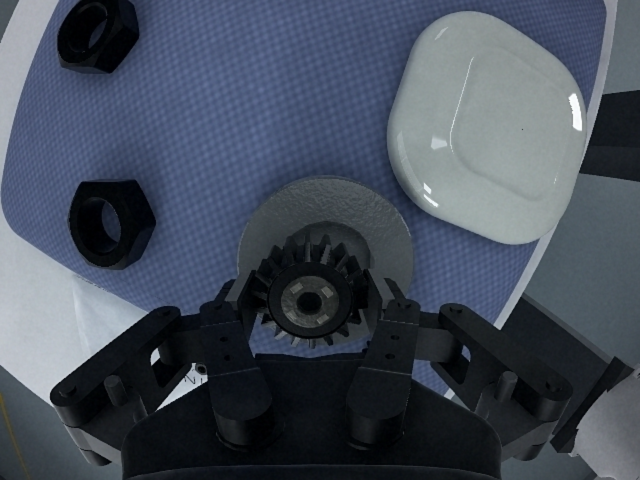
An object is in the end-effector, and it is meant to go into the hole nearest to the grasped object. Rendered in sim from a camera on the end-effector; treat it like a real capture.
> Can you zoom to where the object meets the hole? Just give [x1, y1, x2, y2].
[220, 190, 420, 390]
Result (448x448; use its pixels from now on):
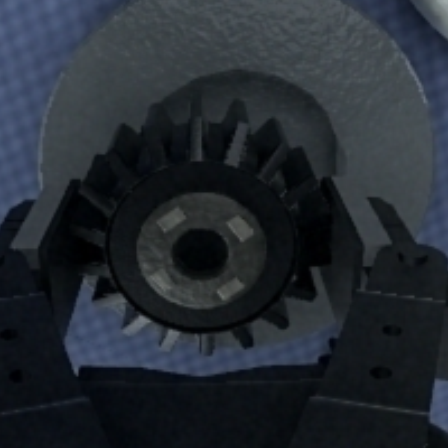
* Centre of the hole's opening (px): [239, 177]
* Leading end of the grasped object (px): [201, 209]
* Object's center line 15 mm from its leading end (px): [201, 237]
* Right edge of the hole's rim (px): [347, 170]
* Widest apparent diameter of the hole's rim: 216 px
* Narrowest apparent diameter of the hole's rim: 203 px
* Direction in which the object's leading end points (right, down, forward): [-0.03, -0.25, 0.97]
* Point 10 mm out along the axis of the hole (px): [241, 191]
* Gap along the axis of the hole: 21.5 mm
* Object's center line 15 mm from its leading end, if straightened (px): [201, 236]
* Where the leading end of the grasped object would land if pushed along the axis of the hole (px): [202, 176]
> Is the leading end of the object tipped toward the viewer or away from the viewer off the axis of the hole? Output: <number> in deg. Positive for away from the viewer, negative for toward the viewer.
-1
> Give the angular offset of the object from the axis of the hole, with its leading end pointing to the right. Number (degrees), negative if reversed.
0
